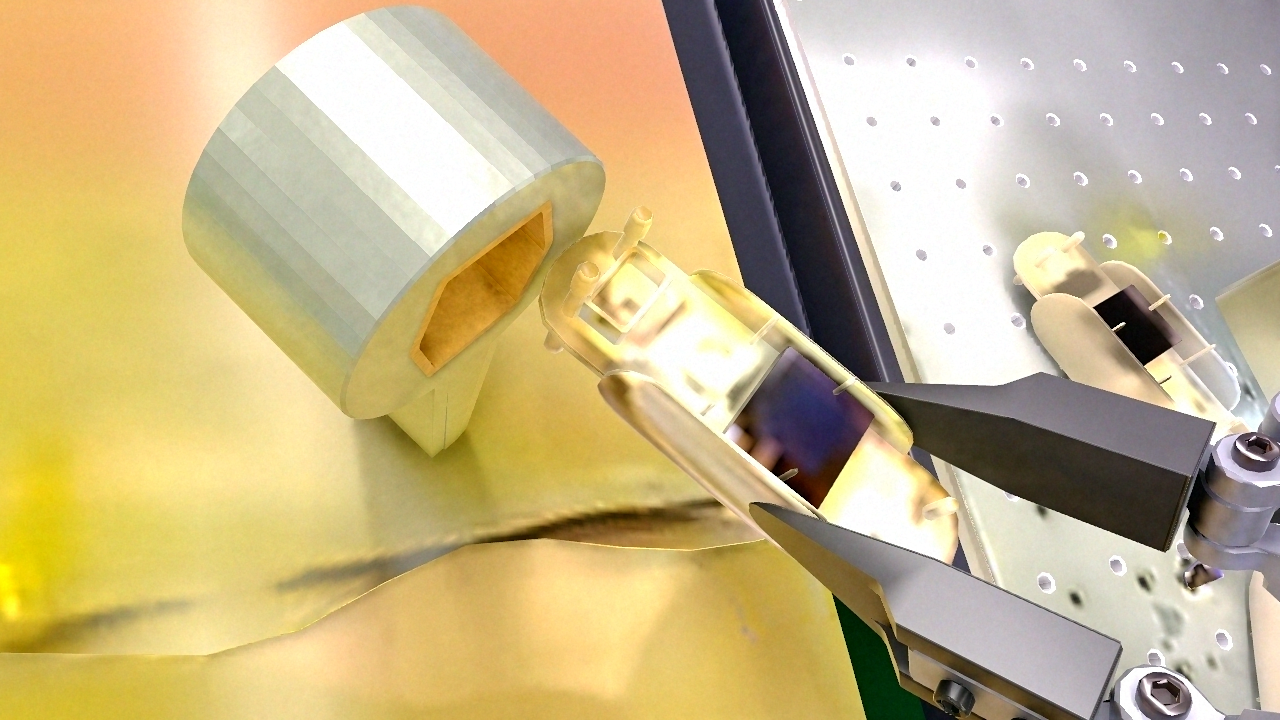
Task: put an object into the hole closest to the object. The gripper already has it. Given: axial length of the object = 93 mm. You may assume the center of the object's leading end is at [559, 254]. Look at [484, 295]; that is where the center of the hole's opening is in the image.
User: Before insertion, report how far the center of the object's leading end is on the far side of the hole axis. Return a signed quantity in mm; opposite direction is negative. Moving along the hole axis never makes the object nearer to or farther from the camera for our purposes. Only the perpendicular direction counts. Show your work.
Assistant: Leading end at [559, 254], hole at [484, 295]
Gap along the axis ≈ 1.1 mm
Pushed straight in, it lands at [555, 251]
Its miss has a component of 19.9 px to the far side
Scale that way ≈ 1.45 px/mm
Offset = 19.9 / 1.45 = 13.7 mm
Answer: 13.7
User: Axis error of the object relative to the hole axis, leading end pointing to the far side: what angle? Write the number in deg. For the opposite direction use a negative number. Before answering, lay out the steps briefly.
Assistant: Leading end at [559, 254]
50 mm back along its center line: [765, 423]
If it were straight, that would be at [753, 440]
The difference has a component of 1.6 px to the far side
At about 0.53 px/mm, that's 1.6 / 0.53 = 3.0 mm
Its tail end leans asin(3.0 / 50) = 3° that way, so its leading end points to the near side
Answer: -3
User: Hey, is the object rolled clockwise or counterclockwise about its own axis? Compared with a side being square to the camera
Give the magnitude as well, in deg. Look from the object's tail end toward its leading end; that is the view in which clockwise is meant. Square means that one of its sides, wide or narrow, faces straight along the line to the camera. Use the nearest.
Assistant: clockwise, 30°
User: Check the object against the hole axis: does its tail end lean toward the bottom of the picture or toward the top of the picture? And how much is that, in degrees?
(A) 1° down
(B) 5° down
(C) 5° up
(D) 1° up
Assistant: C
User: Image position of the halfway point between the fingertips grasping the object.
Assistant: [793, 447]
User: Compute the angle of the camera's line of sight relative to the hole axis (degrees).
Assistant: 74°
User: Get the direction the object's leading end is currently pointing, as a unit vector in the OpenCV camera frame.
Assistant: [-0.77, -0.63, 0.02]
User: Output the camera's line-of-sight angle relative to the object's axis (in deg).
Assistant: 80°
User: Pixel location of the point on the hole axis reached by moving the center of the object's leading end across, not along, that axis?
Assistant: [489, 299]
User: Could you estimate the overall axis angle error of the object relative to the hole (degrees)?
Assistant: 6°
